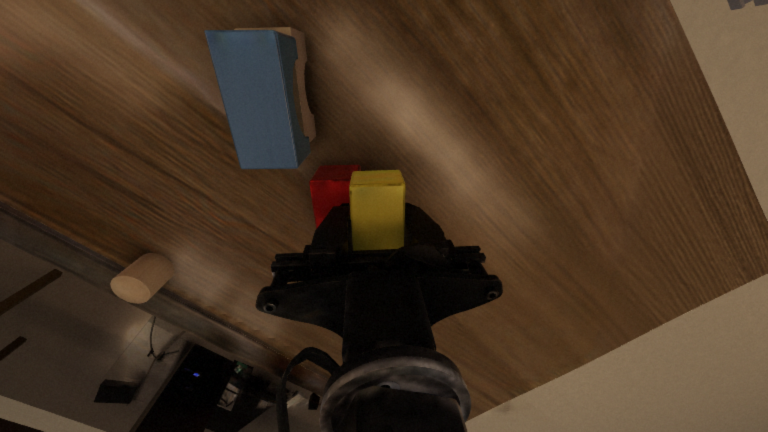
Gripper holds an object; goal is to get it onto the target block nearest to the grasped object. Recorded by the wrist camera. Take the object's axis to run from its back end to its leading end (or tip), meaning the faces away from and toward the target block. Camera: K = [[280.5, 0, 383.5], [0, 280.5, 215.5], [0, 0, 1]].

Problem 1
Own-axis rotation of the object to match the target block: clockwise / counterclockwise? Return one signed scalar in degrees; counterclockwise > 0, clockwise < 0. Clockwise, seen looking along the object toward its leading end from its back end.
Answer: 1
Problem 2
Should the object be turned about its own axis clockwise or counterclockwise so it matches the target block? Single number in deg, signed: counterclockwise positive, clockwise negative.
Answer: 1
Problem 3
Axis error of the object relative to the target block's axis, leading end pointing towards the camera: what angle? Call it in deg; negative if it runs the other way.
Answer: -5
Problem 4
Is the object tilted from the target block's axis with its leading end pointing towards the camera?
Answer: No
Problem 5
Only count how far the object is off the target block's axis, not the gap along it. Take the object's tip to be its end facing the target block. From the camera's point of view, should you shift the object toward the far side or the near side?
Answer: The far side
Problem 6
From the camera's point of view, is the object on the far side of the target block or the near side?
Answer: The near side
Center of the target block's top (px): x=337, y=222
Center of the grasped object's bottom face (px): x=376, y=216
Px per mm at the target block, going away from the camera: 1.3
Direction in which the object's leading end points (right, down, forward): [-0.07, -0.39, 0.92]
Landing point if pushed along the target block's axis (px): x=376, y=210
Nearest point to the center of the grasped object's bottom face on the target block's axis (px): x=335, y=227
